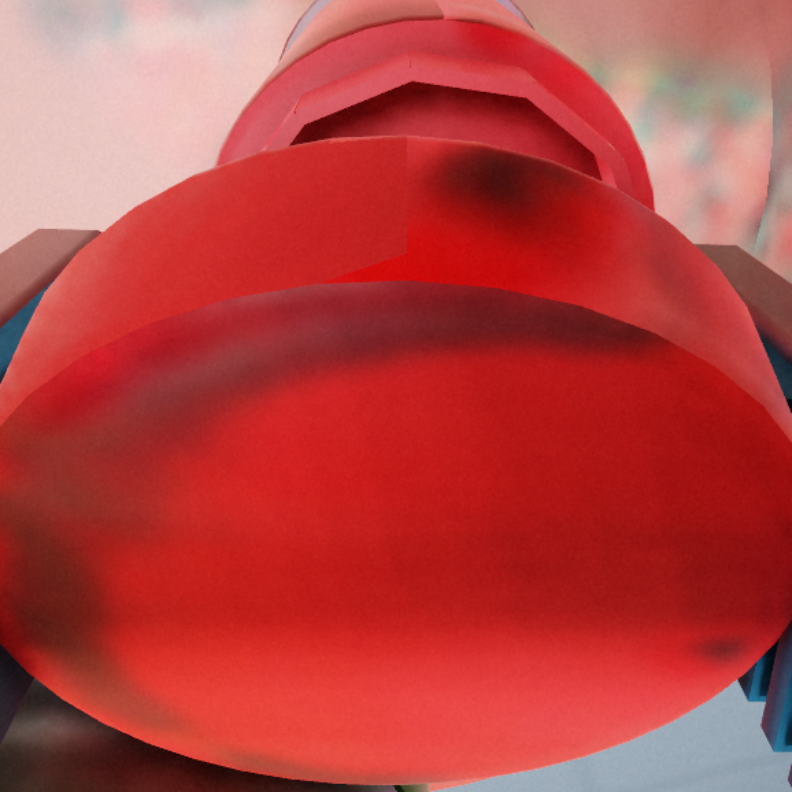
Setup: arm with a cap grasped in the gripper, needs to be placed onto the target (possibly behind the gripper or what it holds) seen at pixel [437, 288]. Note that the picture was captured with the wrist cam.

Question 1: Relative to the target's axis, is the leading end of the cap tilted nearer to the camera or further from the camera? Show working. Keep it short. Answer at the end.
If it were straight, the cap would be seen about 33° from end-on
It's seen about 48° from end-on
Its back end leans 48 - 33 = 15° further from the camera, so its leading end points nearer to the camera
Answer: nearer
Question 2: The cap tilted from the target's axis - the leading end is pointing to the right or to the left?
right
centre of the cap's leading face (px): [396, 449]
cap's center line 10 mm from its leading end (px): [395, 581]
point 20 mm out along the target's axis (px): [450, 393]
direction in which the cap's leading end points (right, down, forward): [-0.02, -0.63, 0.78]
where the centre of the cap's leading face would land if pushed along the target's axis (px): [395, 291]
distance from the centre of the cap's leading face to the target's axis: 4.0 mm
